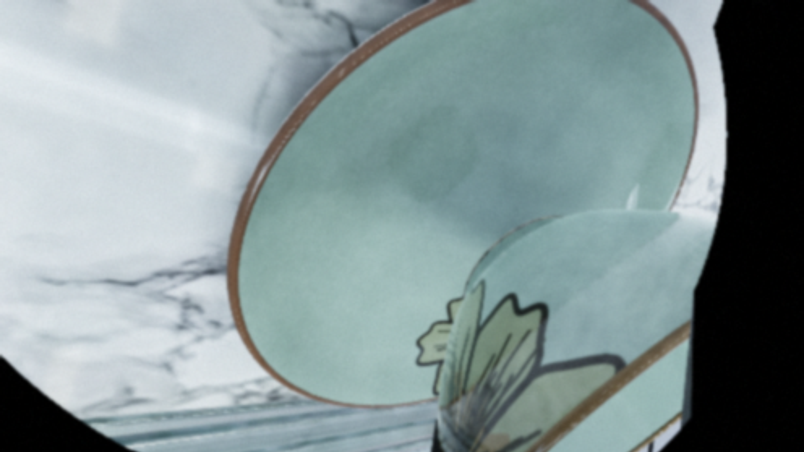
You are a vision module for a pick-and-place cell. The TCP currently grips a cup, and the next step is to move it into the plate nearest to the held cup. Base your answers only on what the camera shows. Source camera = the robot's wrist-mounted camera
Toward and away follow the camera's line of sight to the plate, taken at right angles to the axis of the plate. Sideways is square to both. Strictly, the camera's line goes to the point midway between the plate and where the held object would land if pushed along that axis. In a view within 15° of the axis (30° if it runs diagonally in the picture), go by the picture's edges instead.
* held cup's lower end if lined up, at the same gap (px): (536, 294)
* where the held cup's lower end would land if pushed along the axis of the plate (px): (499, 240)
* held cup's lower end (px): (524, 272)
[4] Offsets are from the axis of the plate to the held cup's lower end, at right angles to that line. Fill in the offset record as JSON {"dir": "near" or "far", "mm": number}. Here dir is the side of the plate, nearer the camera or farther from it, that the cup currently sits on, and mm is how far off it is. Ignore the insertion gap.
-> {"dir": "near", "mm": 19}
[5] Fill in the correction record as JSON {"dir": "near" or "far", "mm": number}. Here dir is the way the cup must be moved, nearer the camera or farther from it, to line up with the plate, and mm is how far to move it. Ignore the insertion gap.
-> {"dir": "far", "mm": 19}
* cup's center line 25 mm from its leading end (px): (564, 321)
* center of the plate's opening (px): (513, 264)
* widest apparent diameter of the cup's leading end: 141 px
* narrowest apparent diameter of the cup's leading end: 76 px
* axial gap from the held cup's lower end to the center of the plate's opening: 18 mm
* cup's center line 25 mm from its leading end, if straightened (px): (563, 321)
